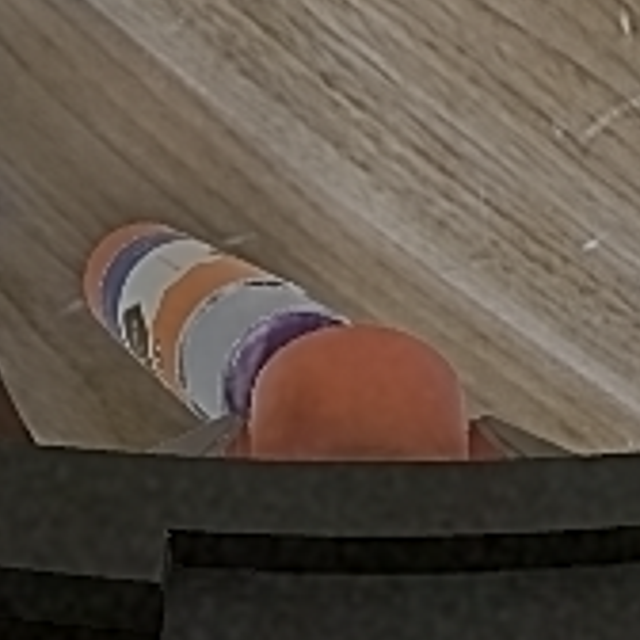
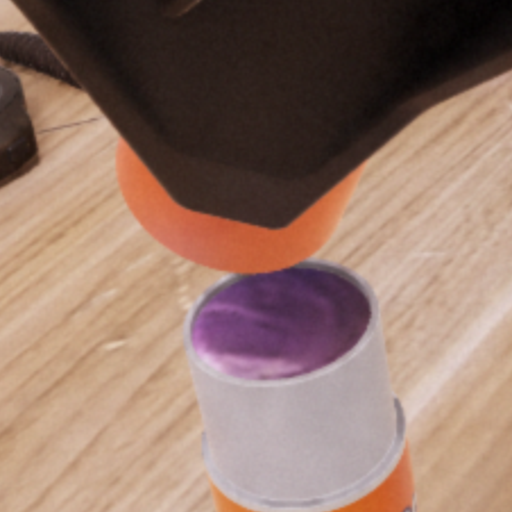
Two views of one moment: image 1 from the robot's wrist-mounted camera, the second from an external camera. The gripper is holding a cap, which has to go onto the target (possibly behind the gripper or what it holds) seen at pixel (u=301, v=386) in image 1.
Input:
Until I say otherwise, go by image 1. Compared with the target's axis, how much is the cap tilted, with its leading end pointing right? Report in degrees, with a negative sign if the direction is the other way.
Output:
20
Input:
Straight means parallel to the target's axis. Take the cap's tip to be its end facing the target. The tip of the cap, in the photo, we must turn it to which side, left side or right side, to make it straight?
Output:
left
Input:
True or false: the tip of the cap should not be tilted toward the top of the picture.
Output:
True
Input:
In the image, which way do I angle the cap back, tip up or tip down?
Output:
Tip down
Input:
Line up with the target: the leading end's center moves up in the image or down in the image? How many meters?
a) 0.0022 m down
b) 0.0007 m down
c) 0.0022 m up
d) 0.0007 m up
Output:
a
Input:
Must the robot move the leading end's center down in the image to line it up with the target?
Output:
yes
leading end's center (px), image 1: (357, 406)
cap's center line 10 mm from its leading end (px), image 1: (358, 453)
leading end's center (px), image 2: (232, 172)
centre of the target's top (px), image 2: (279, 316)
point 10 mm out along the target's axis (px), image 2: (266, 250)
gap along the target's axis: 0.0215 m
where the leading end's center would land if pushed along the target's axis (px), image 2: (262, 319)
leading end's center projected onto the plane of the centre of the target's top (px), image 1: (300, 372)
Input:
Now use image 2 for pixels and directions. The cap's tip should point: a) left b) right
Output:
b
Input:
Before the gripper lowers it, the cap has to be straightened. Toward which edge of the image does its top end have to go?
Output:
Left
